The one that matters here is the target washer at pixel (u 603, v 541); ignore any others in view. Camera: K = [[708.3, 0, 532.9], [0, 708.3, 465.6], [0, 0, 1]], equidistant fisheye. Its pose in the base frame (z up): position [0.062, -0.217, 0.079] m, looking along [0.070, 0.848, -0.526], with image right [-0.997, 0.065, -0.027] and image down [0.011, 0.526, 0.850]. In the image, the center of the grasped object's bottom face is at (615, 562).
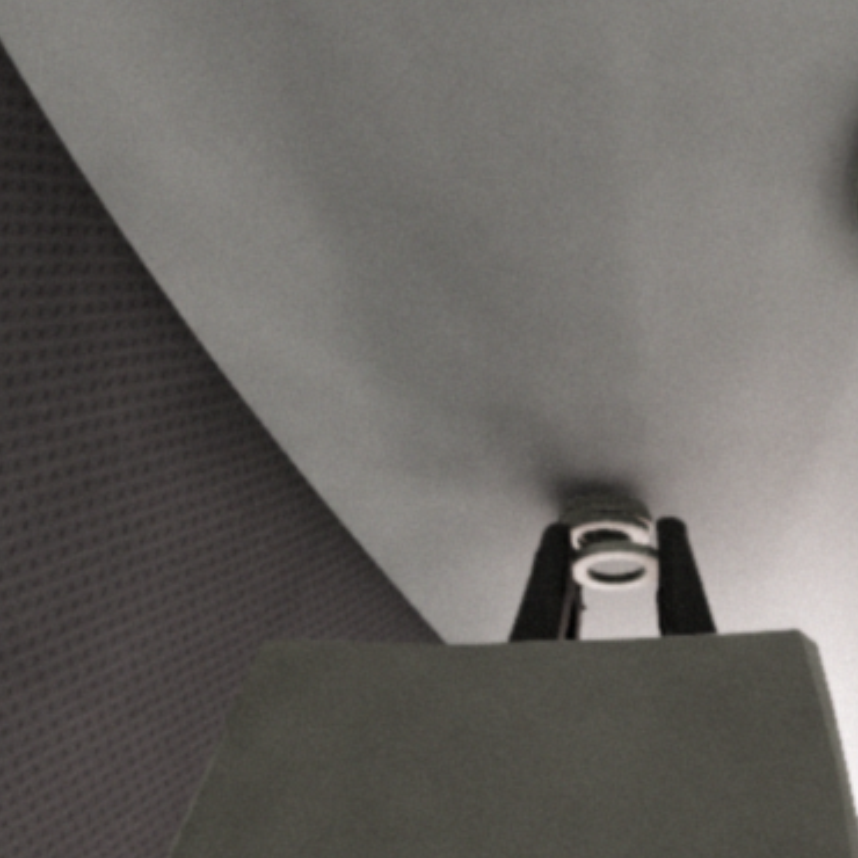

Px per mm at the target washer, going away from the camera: 2.1
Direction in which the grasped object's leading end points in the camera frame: [0.04, -0.85, 0.53]
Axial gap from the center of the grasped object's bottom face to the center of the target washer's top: 8 mm
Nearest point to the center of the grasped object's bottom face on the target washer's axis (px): (604, 578)
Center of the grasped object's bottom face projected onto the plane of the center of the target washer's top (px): (614, 524)
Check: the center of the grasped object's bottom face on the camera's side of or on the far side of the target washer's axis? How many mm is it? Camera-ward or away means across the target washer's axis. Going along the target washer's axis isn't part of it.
Camera's side, 8 mm
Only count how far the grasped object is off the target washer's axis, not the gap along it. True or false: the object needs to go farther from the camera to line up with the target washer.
True
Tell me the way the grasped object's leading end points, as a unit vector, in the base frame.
[-0.01, 0.01, -1.00]
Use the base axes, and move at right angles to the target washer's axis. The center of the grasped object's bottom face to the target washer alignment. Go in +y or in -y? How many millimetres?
+y, 8 mm
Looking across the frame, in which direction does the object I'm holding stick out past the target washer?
To the right.
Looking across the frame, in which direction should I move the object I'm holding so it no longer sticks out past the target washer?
To the left.
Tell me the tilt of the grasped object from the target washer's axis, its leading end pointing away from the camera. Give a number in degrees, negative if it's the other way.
0.6
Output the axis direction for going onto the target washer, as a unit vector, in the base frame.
[0.00, 0.00, -1.00]
